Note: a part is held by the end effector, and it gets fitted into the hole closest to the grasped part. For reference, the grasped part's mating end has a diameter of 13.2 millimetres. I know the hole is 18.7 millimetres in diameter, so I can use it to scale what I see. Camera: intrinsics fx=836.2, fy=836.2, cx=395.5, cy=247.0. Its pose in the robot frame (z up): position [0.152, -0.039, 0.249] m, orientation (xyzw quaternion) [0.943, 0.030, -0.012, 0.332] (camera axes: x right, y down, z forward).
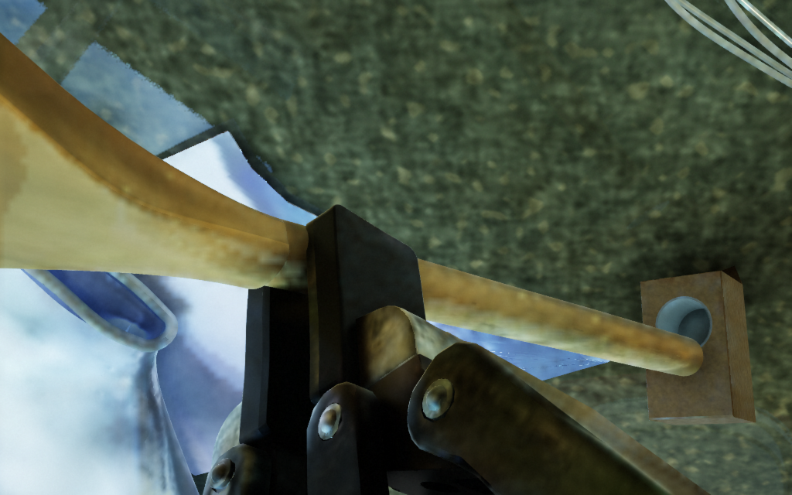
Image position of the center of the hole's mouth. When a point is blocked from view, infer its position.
(683, 324)

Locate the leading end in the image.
(685, 356)

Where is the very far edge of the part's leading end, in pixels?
(668, 349)

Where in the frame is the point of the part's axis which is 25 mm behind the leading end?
(654, 348)

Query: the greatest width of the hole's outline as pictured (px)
53

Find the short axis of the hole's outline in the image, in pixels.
52

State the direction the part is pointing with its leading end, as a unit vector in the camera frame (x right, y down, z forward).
[0.64, 0.21, 0.74]

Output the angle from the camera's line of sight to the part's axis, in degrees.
22.2

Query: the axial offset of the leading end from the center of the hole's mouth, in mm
11.2

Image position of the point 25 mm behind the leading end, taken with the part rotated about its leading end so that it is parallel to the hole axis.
(657, 346)

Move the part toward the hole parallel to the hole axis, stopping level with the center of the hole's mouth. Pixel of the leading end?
(697, 361)

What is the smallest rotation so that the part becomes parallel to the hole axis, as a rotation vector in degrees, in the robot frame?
[-1, 1, -2]

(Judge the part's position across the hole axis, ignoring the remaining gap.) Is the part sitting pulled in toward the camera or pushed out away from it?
Pulled in toward the camera, 9.4 mm.

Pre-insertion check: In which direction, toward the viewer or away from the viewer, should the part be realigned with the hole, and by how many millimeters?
Away from the viewer, 9.4 mm

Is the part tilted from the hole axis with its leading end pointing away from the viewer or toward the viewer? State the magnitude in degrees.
1.3° toward

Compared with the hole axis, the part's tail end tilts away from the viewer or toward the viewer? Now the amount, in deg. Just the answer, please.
1.3° away

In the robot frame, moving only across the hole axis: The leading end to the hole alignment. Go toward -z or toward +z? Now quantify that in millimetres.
12.0 mm -z

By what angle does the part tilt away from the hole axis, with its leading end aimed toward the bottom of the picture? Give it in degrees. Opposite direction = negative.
-2.0

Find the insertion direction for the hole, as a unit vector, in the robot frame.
[0.63, -0.62, -0.47]

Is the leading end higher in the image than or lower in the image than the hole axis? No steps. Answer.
Lower

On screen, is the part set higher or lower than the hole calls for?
lower

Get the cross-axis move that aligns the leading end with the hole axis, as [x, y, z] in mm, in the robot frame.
[-3.5, 5.6, -12.0]

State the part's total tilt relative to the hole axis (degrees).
2.4
